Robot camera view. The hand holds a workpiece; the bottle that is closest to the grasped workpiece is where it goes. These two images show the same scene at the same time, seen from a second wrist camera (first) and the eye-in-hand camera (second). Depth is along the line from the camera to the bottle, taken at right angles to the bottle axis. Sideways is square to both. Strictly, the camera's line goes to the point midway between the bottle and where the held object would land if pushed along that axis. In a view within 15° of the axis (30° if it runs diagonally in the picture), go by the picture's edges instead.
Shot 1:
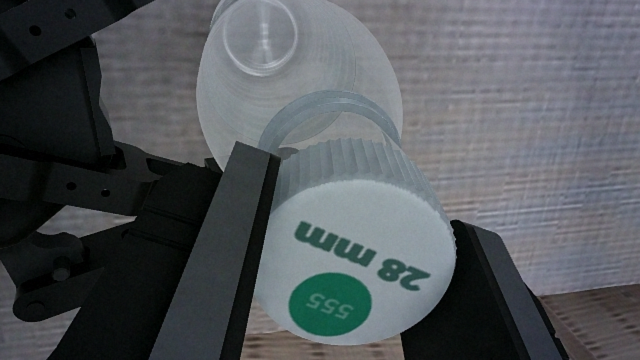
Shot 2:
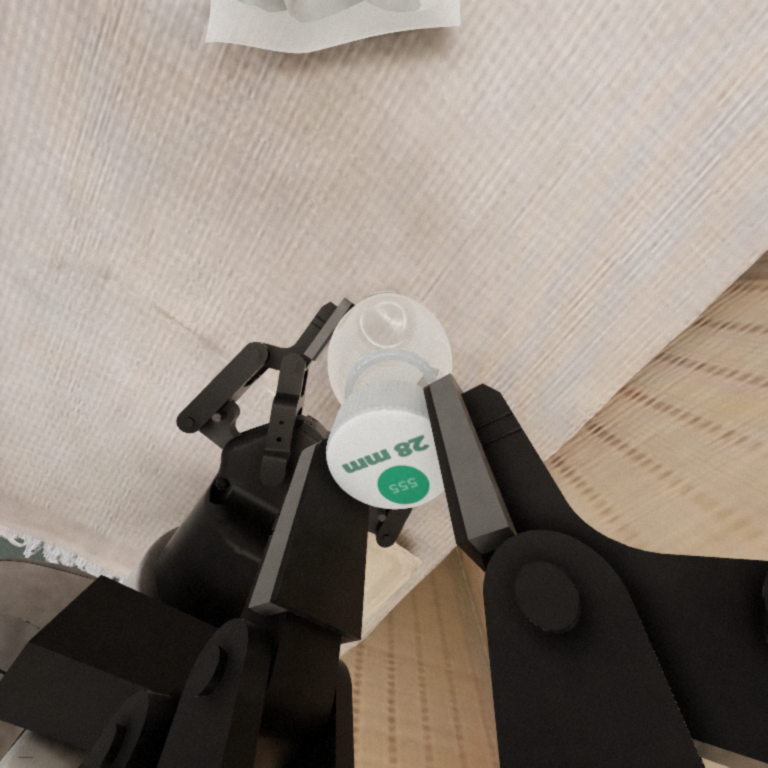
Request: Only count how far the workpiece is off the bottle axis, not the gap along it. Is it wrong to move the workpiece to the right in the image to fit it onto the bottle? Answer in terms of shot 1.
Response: No
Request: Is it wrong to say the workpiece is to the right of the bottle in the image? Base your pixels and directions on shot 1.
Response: Yes
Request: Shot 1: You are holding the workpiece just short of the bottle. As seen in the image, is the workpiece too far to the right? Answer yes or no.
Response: No
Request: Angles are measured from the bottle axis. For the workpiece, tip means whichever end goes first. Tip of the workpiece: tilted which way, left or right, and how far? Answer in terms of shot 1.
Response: 8.4° to the right
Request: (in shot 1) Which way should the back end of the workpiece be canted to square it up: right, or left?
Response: It should be canted right.
